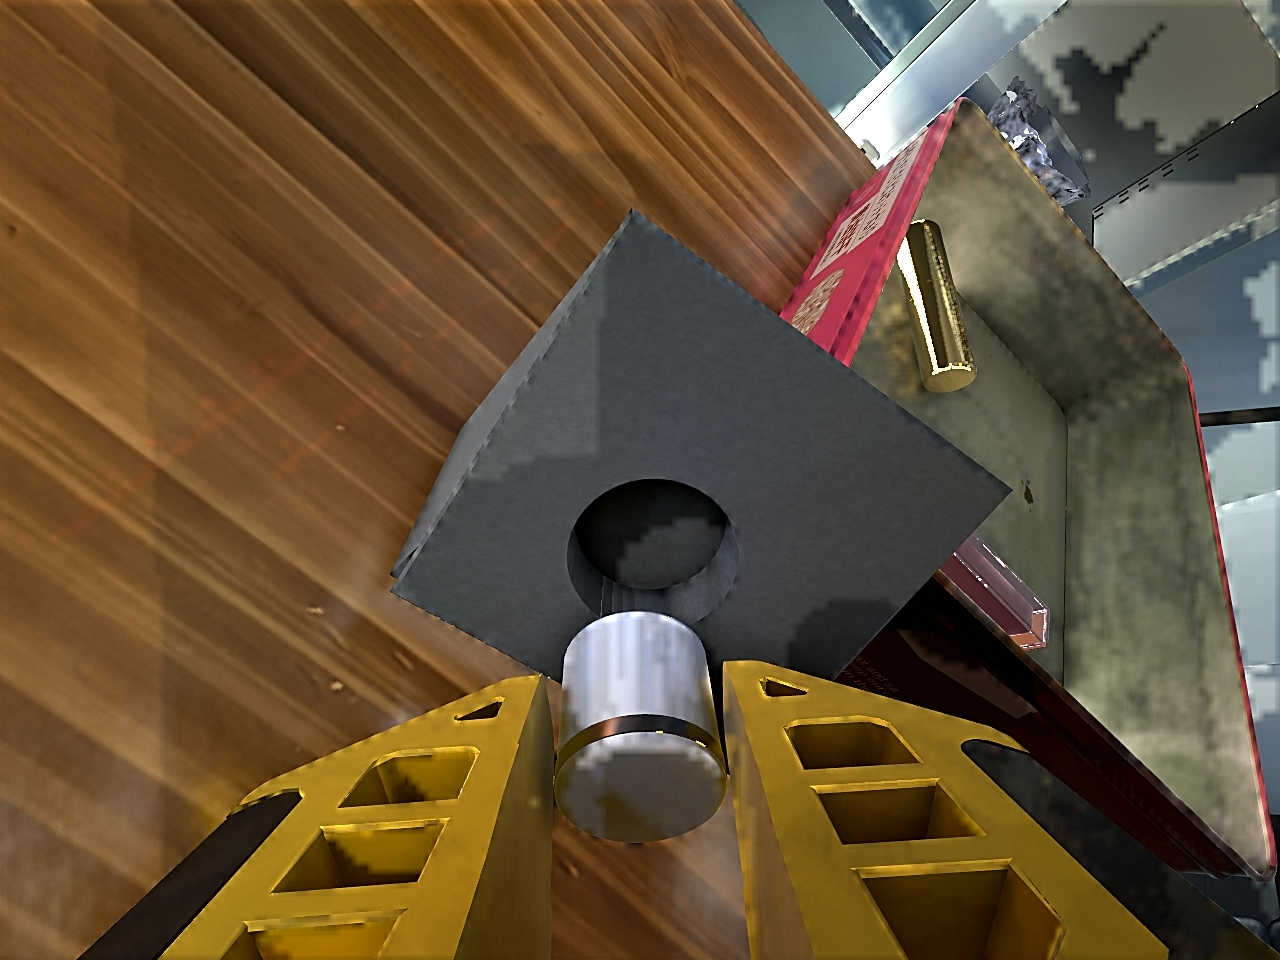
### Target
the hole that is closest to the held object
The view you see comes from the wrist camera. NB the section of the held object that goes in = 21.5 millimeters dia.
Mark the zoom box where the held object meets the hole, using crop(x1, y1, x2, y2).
crop(420, 290, 1010, 880)
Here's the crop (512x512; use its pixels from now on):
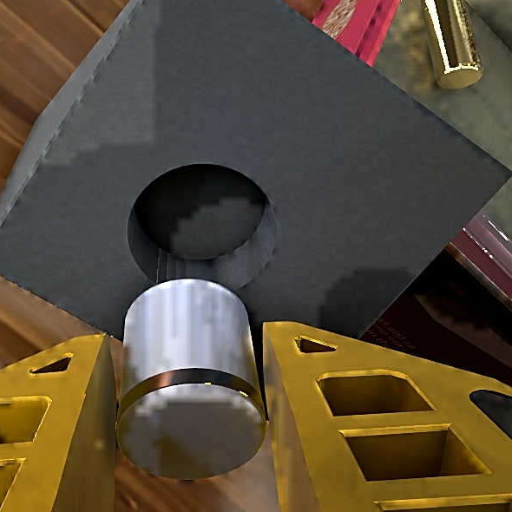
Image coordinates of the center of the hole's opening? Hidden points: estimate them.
(202, 233)
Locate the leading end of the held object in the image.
(186, 321)
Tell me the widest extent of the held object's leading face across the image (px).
122
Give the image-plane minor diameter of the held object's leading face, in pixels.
85
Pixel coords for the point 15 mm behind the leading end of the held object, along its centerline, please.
(190, 396)
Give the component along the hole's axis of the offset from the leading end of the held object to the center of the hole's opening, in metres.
0.003
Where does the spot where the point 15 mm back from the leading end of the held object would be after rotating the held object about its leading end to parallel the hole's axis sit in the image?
(187, 382)
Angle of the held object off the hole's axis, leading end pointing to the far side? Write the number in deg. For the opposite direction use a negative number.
-12
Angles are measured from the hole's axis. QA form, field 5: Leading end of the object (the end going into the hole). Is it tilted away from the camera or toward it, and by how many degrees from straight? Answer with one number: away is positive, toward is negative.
-12°
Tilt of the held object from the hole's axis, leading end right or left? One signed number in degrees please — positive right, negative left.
-1
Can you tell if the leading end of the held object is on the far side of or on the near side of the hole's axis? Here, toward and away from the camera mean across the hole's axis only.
Far side
